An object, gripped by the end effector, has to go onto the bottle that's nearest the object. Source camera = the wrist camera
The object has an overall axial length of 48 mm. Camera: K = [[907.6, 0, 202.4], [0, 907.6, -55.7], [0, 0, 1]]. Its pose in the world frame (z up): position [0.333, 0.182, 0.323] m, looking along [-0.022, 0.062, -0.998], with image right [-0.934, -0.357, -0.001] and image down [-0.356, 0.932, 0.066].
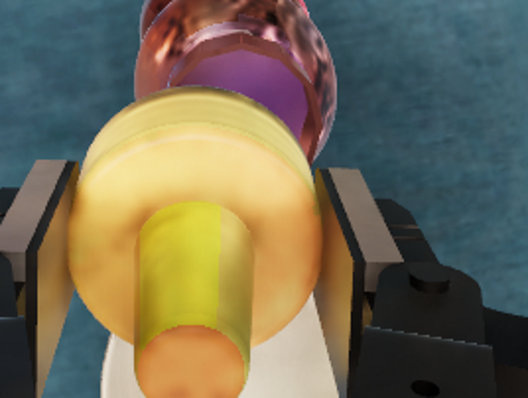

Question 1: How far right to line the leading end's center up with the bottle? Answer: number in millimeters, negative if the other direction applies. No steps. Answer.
9.4

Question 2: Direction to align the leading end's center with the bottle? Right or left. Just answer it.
right

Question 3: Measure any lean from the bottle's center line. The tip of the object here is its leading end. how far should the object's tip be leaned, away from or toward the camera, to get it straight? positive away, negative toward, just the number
+8°

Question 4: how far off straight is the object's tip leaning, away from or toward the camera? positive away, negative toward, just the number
-8°

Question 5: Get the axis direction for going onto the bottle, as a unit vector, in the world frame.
[0.00, 0.00, -1.00]

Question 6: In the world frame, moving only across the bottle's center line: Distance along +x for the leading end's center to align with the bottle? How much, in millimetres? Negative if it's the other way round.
-7.7

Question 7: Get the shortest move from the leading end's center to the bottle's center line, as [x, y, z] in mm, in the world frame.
[-7.7, -5.8, 0.0]

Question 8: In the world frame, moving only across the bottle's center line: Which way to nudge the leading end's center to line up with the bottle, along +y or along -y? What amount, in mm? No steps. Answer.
-y, 5.8 mm

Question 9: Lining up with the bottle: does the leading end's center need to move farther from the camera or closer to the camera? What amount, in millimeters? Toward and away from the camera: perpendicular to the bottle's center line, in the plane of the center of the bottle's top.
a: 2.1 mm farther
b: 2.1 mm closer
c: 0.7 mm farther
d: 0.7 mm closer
b

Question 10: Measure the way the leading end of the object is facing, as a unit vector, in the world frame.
[0.05, -0.14, -0.99]

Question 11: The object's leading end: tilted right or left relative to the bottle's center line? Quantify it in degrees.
right, 1°

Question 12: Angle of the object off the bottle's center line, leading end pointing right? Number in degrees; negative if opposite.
1
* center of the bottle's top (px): (240, 124)
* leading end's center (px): (196, 191)
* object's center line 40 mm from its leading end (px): (192, 334)
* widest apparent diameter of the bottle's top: 163 px
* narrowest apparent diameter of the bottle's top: 159 px
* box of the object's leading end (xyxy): [81, 83, 311, 294]
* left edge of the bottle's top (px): (159, 129)
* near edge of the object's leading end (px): (188, 82)
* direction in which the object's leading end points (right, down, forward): [0.01, -0.21, 0.98]
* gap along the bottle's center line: 35.1 mm
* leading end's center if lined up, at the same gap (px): (248, 176)
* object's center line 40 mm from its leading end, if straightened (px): (193, 293)
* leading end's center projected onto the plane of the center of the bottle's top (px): (197, 136)
